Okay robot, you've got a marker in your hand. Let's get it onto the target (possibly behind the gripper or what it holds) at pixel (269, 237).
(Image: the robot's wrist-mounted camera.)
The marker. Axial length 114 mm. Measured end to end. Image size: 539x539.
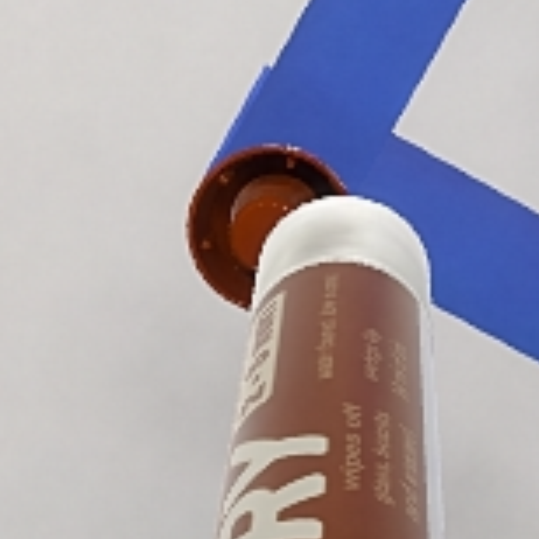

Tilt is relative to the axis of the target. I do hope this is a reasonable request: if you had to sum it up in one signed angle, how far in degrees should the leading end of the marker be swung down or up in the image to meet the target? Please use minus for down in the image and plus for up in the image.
-13°

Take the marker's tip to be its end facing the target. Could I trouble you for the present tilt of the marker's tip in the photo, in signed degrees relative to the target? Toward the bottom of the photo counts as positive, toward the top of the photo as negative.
-13°

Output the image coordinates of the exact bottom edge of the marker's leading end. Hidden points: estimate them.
x=345, y=352

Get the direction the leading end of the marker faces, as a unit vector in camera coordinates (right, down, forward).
[-0.03, -0.43, 0.90]

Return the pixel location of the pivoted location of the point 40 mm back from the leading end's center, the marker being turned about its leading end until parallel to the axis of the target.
x=334, y=357

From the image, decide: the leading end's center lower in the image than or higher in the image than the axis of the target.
lower

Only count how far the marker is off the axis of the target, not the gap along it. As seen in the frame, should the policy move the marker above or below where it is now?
Above

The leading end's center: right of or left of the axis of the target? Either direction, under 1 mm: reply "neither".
right

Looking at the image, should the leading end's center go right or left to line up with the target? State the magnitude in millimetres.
left, 8.4 mm

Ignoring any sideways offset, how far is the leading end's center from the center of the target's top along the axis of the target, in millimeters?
Hard to tell when looking along the axis: roughly 0 to 14 mm. A look from the side would help.

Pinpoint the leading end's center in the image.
x=344, y=275

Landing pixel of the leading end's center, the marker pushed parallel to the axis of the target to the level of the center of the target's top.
x=345, y=259
